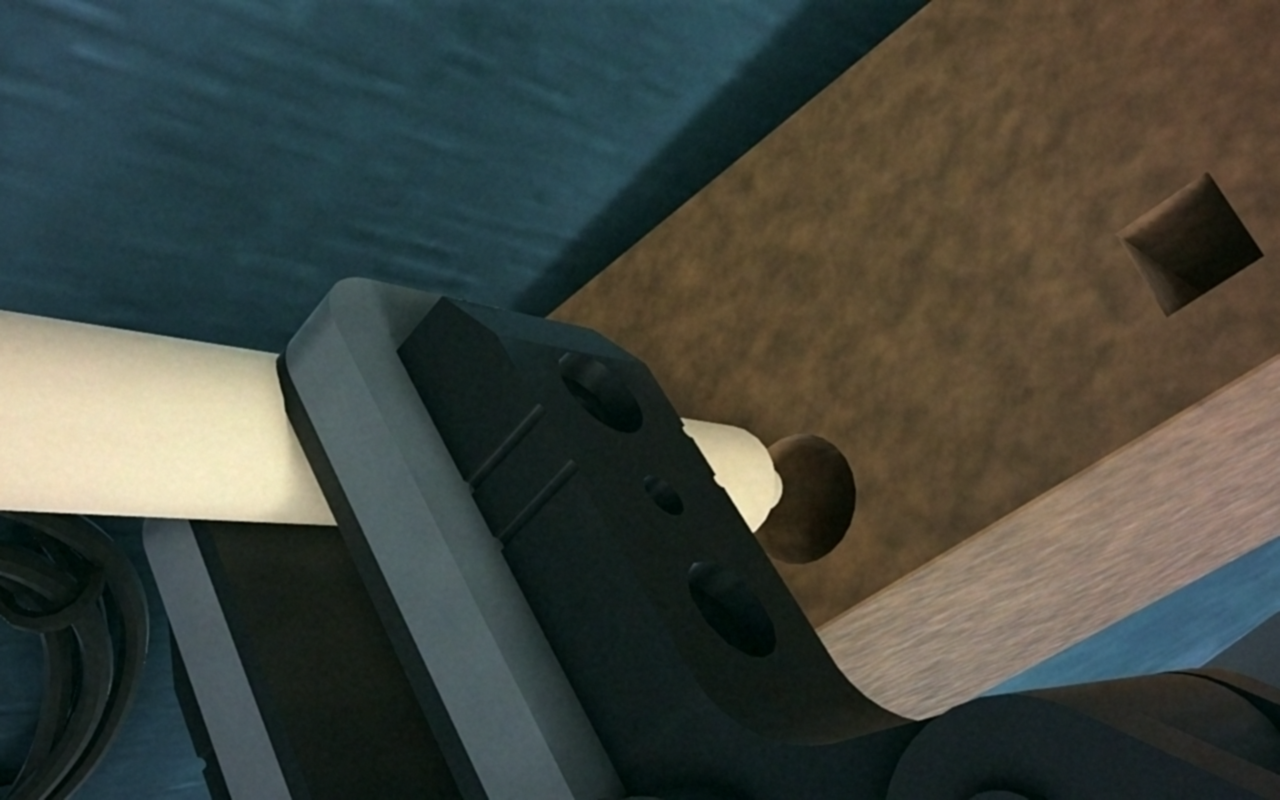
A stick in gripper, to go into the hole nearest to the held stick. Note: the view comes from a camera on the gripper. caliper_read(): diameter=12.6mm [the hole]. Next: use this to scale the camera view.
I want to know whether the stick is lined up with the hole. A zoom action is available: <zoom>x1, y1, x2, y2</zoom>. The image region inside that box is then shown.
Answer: <zoom>660, 330, 950, 620</zoom>
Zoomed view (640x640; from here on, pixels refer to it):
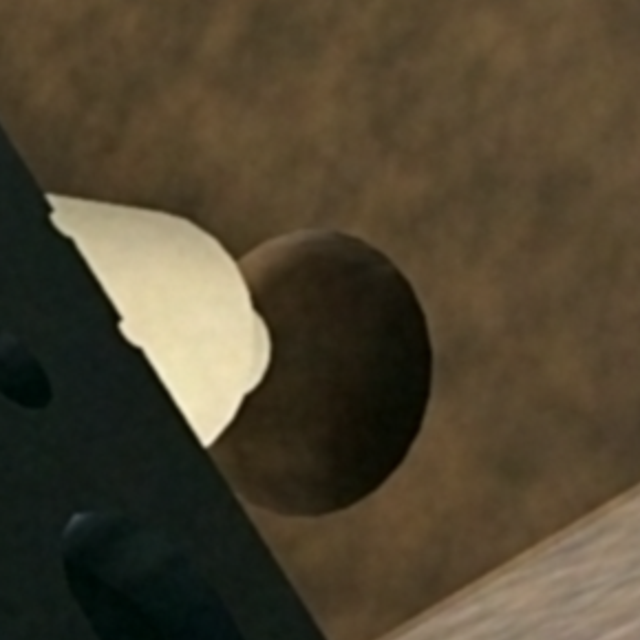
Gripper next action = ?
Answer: Swing the stick's back end 3 degrees toward the top of the picture, pivoting on its leading end. Move the stick 0.0030 m nearer to the camera. Then slide it straight in.
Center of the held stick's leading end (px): (235, 350)
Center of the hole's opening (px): (306, 372)
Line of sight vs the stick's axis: 34 degrees
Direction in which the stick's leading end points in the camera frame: [0.62, 0.11, 0.78]
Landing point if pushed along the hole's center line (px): (252, 353)
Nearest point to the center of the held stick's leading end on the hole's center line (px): (289, 369)
